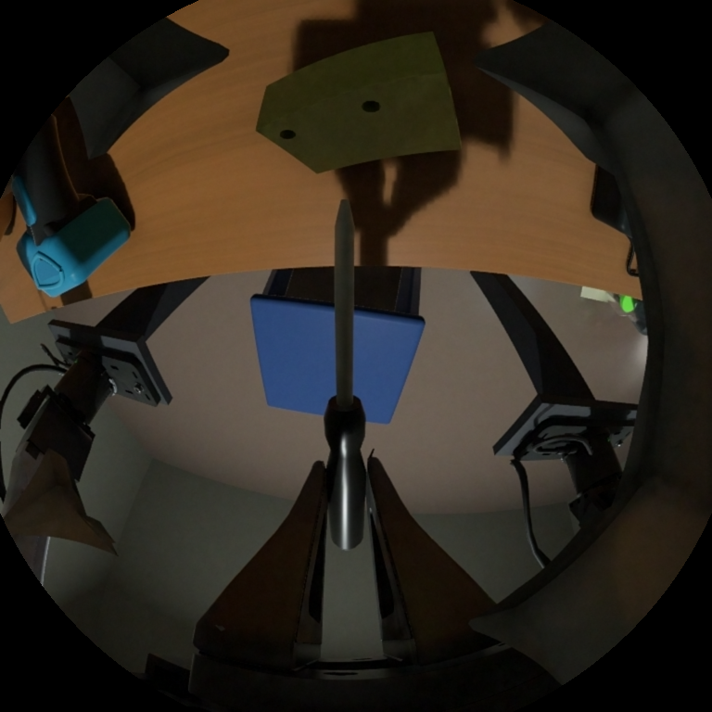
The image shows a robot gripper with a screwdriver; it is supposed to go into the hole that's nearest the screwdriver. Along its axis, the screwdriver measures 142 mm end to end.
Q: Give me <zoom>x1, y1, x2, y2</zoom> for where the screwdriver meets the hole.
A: <zoom>190, 20, 490, 320</zoom>
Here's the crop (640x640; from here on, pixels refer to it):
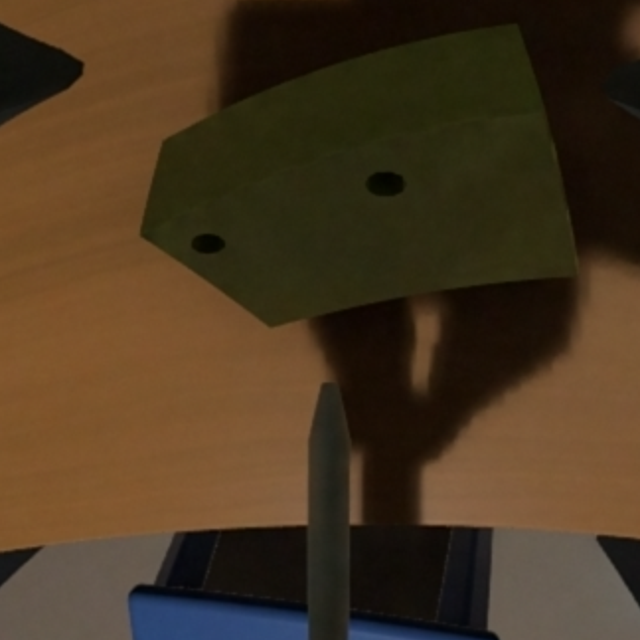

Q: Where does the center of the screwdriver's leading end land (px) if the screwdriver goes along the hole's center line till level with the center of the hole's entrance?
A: [335, 184]

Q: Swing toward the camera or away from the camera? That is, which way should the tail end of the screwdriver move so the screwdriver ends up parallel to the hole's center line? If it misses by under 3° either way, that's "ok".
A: Toward

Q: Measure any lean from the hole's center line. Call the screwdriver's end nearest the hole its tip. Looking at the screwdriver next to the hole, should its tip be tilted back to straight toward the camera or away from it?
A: Its tip should be tilted back away from the camera.

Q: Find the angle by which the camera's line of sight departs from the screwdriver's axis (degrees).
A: 80°

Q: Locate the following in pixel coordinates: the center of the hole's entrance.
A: [385, 184]

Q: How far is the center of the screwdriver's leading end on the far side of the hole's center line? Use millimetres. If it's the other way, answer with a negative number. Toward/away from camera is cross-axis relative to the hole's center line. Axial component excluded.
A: 0

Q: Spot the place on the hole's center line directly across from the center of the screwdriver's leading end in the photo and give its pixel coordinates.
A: [388, 383]

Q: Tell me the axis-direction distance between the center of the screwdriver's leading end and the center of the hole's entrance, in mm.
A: 33 mm

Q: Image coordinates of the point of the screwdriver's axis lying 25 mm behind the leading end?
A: [328, 593]

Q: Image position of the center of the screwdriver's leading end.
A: [329, 383]

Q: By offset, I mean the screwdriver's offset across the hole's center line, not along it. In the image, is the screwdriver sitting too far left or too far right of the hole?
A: Left

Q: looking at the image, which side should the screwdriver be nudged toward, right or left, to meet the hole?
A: right

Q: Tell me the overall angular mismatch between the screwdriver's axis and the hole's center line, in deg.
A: 15°
